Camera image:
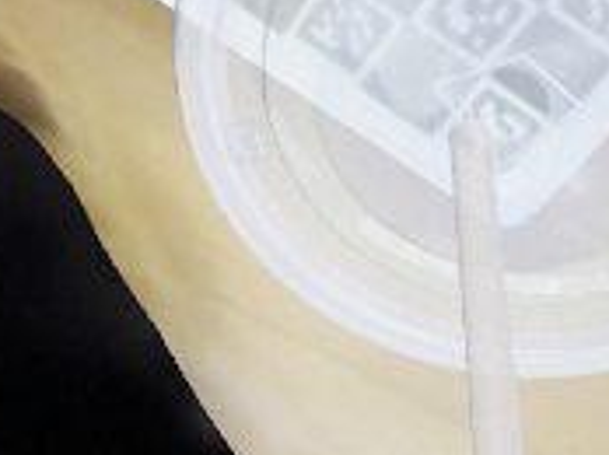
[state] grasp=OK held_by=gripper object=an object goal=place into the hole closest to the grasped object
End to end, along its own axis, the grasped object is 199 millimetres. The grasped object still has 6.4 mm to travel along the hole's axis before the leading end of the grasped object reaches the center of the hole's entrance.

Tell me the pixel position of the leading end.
[469, 136]
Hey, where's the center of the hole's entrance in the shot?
[500, 110]
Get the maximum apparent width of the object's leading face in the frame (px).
43
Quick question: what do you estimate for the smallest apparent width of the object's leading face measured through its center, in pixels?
36
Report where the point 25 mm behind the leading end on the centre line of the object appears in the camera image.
[479, 242]
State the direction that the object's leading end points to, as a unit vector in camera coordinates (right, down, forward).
[0.04, -0.75, 0.66]
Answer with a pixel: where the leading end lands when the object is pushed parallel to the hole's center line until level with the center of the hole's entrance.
[476, 111]
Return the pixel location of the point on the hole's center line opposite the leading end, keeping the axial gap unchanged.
[494, 135]
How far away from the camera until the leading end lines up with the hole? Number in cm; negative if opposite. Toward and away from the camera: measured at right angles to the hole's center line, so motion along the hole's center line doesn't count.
-0.11
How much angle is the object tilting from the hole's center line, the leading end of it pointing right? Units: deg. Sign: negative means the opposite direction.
-11
